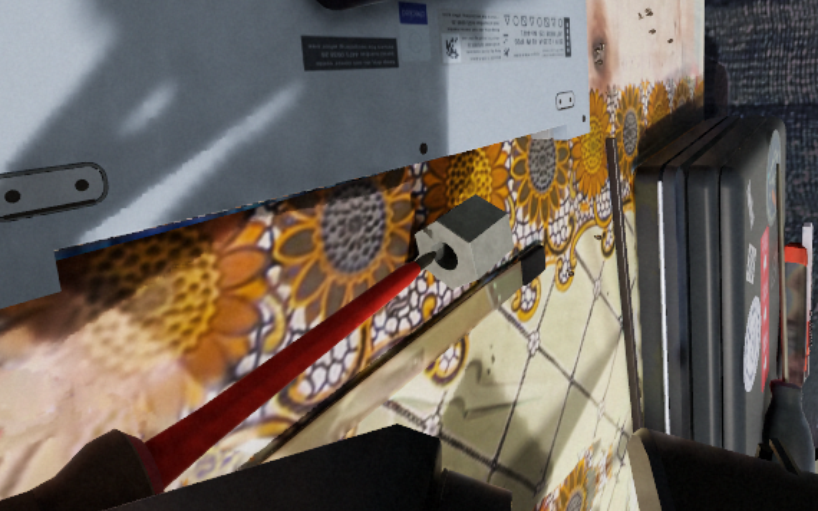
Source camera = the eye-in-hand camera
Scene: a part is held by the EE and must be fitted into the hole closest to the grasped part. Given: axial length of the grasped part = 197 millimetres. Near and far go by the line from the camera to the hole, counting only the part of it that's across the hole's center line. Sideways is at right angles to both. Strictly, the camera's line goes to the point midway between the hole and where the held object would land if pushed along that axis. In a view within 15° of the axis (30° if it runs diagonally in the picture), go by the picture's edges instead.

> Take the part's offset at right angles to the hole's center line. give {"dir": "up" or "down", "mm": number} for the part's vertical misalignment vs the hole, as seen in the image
{"dir": "up", "mm": 3}
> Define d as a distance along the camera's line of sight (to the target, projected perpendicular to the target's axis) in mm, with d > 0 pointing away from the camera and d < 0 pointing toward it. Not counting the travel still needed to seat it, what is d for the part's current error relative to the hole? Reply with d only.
-2
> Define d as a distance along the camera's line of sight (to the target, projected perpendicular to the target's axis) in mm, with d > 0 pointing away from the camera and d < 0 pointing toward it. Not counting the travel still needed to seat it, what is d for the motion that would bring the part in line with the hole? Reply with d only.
2
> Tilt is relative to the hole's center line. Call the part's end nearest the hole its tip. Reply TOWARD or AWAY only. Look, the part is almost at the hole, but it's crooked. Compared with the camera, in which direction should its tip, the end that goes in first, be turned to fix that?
TOWARD
